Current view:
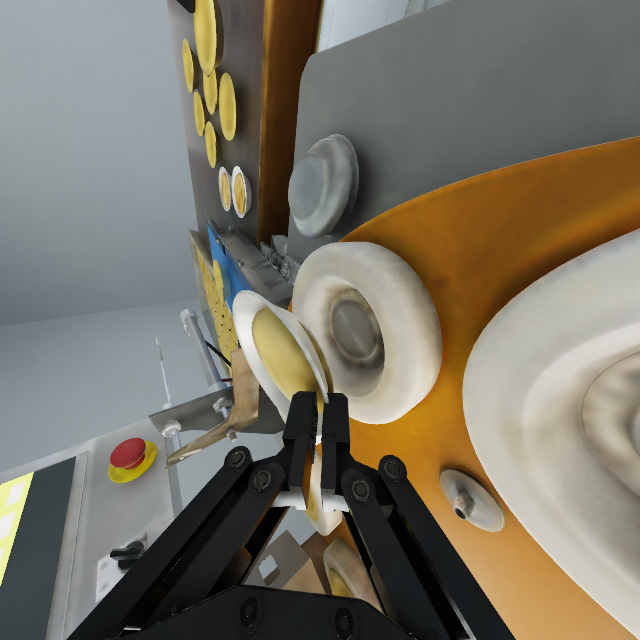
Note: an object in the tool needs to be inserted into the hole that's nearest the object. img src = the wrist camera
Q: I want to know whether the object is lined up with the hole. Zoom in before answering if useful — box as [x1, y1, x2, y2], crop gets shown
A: [250, 250, 460, 460]
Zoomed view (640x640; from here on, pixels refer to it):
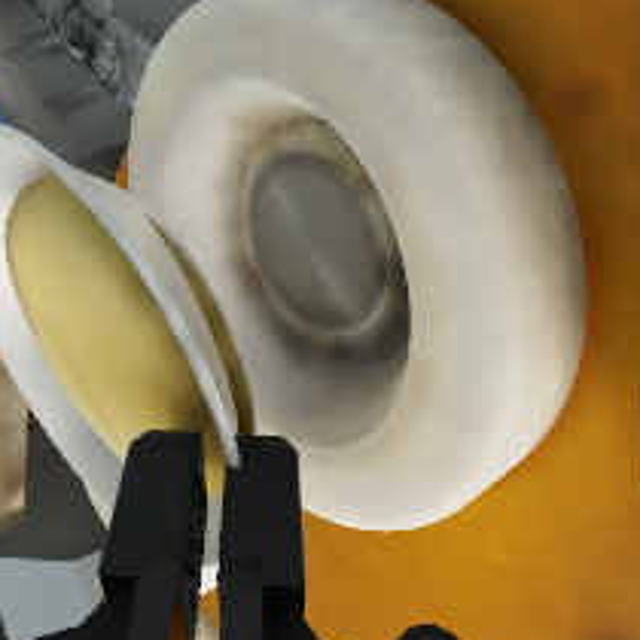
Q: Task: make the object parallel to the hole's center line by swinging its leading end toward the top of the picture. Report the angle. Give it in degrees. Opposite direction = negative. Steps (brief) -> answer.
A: Leading end at x=142, y=309
10 mm back along its center line: x=93, y=339
If it were straight, that would be at x=87, y=328
The difference has a component of 12.9 px toward the bottom of the picture
At about 6.28 px/mm, that's 12.9 / 6.28 = 2.1 mm
Its back end leans asin(2.1 / 10) = 12° that way, so its leading end points toward the top of the picture
Answer: -12
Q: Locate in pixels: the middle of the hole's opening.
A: x=260, y=268
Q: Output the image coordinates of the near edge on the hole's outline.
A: x=392, y=223
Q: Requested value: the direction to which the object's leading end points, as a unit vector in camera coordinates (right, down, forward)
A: [0.72, -0.40, 0.57]
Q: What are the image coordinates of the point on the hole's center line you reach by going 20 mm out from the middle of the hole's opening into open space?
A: x=171, y=298
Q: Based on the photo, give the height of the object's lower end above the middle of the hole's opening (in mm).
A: 26.5 mm
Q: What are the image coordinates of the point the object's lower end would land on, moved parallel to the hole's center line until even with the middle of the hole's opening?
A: x=263, y=268
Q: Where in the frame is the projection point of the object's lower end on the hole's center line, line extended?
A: x=139, y=308
